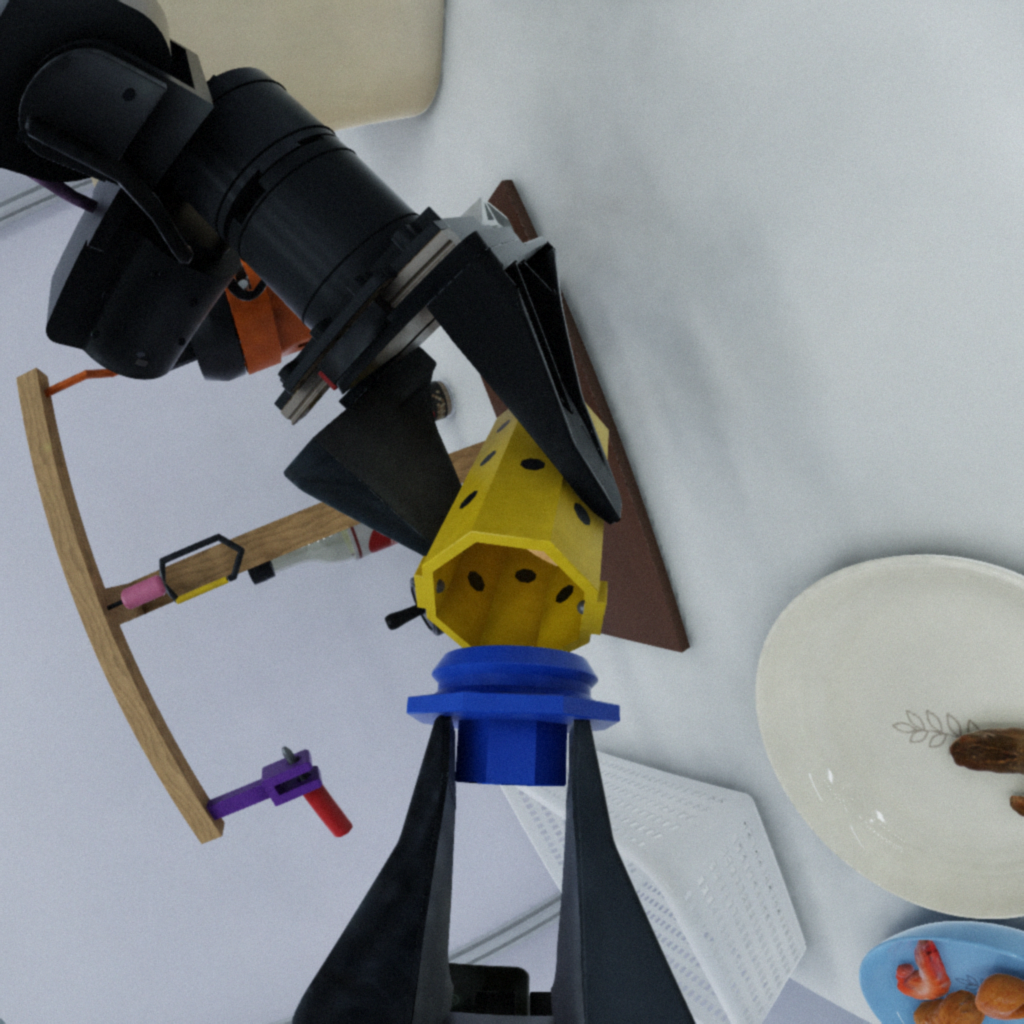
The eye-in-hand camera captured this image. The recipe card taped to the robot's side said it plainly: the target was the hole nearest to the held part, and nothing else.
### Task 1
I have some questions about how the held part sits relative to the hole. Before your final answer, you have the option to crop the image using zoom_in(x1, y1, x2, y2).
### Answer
zoom_in(330, 450, 740, 860)
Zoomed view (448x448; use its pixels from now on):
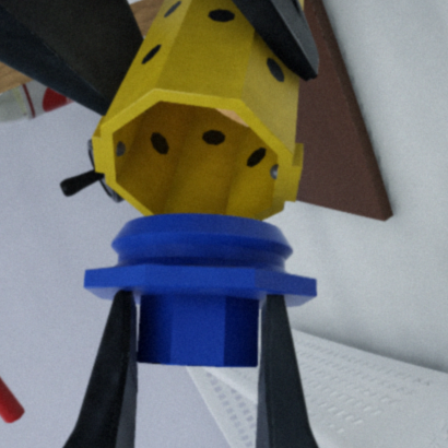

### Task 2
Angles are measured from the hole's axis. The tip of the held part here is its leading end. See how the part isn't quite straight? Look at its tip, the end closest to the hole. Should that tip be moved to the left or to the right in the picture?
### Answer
Right

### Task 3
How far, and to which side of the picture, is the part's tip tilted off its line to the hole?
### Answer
11° to the left

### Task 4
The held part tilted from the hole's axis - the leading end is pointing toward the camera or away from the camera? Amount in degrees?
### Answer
Toward, 27 degrees

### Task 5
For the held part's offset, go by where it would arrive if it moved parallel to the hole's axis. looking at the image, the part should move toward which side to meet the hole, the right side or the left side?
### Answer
the left side

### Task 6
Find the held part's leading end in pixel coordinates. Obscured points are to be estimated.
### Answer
x=202, y=232

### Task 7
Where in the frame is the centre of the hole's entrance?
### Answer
x=194, y=171

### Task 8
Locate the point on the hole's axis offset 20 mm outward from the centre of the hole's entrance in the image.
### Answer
x=177, y=233

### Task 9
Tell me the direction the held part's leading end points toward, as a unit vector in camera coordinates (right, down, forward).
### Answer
[0.04, -0.88, 0.48]

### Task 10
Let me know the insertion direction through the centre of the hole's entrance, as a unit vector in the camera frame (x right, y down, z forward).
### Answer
[0.18, -0.54, 0.82]

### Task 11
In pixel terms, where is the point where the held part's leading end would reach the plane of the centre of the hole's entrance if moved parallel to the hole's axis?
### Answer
x=216, y=174

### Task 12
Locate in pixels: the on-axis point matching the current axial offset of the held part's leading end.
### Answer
x=178, y=229
